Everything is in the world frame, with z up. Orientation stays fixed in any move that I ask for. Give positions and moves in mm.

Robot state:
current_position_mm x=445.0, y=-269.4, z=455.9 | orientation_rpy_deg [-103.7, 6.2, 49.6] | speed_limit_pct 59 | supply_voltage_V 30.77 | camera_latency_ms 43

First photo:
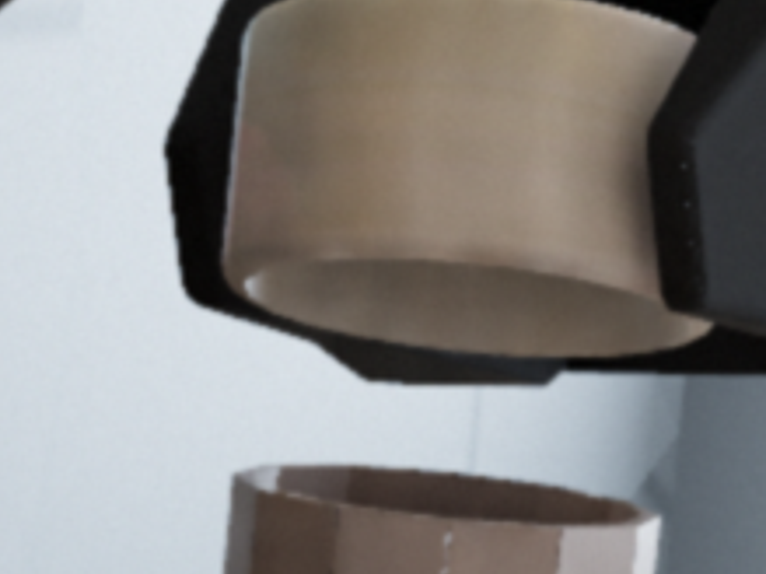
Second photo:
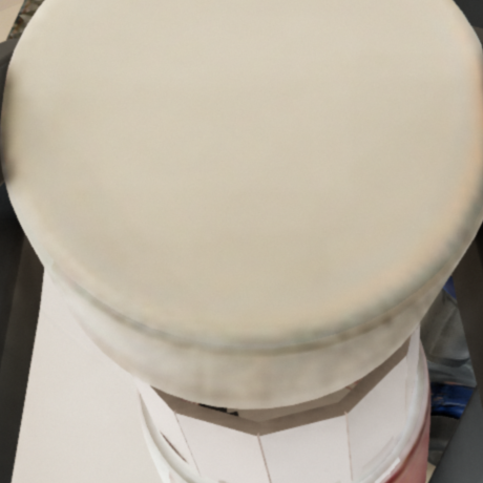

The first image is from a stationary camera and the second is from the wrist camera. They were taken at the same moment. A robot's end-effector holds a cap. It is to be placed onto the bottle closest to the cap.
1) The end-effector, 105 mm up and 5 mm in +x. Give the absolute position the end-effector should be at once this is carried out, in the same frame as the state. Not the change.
x=450.0, y=-269.4, z=560.9
